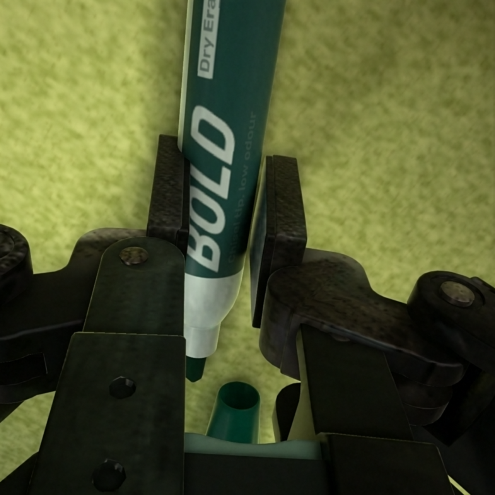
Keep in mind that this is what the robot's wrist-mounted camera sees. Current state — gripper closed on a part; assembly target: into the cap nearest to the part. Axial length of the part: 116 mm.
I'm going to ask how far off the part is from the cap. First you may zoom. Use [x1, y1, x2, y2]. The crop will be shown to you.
[50, 225, 320, 495]
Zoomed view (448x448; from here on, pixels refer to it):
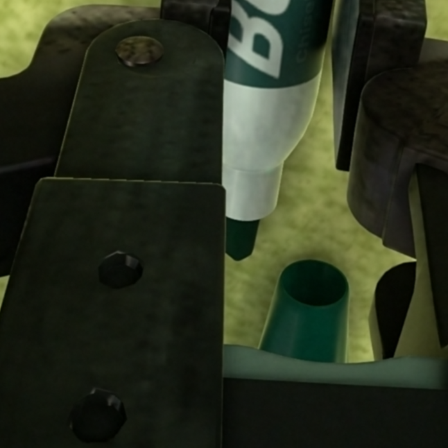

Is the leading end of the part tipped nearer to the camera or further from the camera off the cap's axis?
Further

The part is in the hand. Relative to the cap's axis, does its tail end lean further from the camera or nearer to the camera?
Nearer

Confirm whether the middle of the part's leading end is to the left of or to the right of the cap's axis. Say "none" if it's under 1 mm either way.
Left

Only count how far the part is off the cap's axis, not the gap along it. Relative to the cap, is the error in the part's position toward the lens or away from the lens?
Toward the lens

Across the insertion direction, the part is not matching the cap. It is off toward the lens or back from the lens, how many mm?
Toward the lens, 6 mm.
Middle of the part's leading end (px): (237, 257)
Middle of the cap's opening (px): (314, 282)
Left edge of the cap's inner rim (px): (282, 278)
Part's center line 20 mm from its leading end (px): (249, 156)
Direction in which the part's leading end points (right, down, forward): [-0.14, 0.87, 0.47]
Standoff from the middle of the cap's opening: 8 mm
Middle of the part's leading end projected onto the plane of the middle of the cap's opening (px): (233, 295)
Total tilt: 3 deg
